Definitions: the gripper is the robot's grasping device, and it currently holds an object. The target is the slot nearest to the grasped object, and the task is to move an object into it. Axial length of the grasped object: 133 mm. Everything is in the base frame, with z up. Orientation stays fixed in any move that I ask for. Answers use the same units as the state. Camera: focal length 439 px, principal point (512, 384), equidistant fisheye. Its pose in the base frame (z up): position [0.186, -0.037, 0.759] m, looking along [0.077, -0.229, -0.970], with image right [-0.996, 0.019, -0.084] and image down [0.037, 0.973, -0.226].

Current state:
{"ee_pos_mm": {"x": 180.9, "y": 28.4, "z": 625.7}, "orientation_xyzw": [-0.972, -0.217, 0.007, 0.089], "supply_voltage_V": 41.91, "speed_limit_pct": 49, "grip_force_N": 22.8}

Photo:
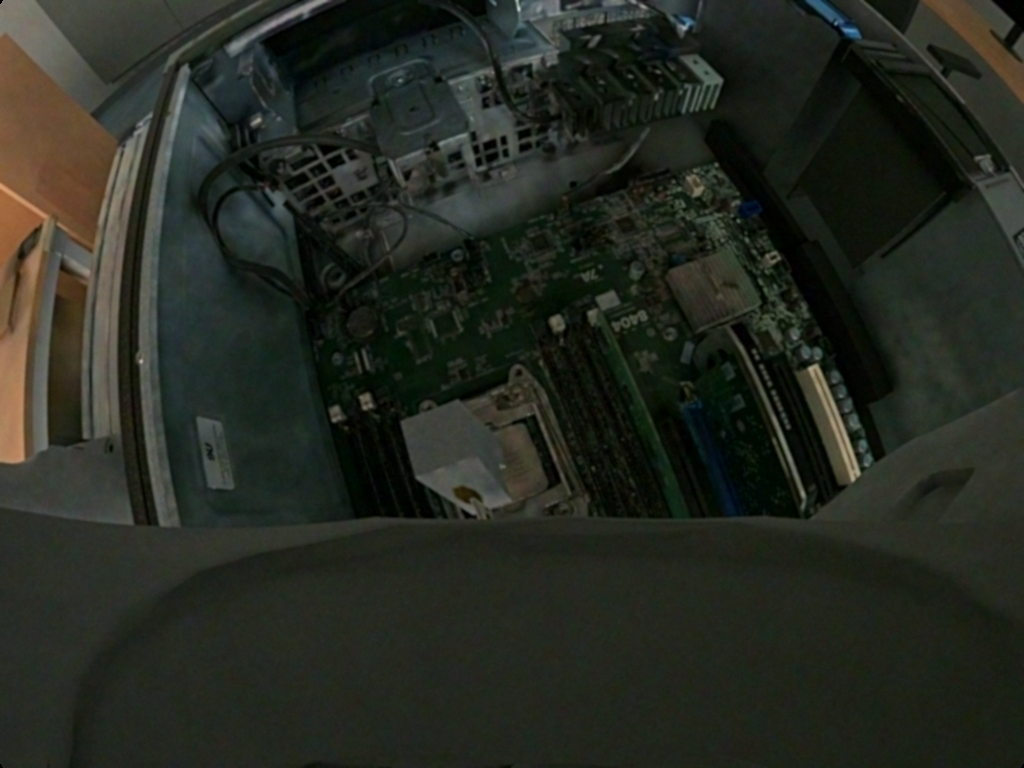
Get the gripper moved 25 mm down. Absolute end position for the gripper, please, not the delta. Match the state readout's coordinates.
{"x": 180.9, "y": 28.4, "z": 600.7}
